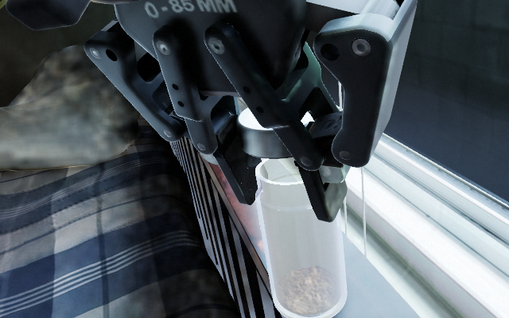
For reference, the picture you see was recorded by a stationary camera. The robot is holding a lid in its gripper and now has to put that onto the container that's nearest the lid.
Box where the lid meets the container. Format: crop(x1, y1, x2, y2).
crop(240, 90, 390, 240)
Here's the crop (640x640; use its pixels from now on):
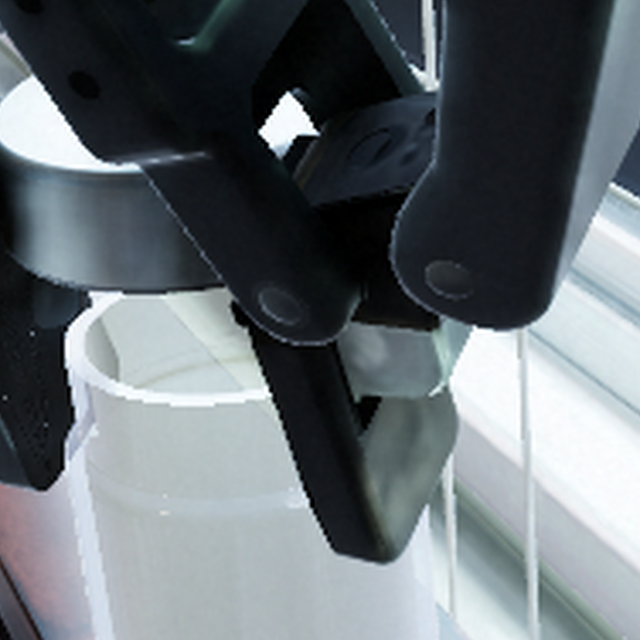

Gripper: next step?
Shift the lid 1 mm to the right and 5 mm further from the camera. Then guide it straight on.

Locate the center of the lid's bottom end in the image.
(197, 205)

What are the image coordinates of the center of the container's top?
(225, 325)

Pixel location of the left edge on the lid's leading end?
(3, 234)

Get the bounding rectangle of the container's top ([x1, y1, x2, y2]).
[64, 255, 391, 405]

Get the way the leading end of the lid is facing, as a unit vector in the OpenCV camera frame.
[0.16, 0.89, 0.43]

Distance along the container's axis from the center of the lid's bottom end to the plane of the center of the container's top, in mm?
18 mm

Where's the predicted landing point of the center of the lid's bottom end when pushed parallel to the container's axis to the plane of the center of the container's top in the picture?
(217, 344)
